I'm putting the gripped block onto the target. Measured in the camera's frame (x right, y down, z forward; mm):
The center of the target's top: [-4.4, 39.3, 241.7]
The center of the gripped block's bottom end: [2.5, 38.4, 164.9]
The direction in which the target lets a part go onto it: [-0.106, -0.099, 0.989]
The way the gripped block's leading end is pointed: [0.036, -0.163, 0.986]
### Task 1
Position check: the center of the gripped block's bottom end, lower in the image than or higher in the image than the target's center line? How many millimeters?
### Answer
9 mm higher

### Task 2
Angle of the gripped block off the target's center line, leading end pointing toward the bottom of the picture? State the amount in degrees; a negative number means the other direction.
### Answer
-4

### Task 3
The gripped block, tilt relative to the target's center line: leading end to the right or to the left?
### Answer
right

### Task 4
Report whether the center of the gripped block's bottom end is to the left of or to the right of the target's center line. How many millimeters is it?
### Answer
1 mm left
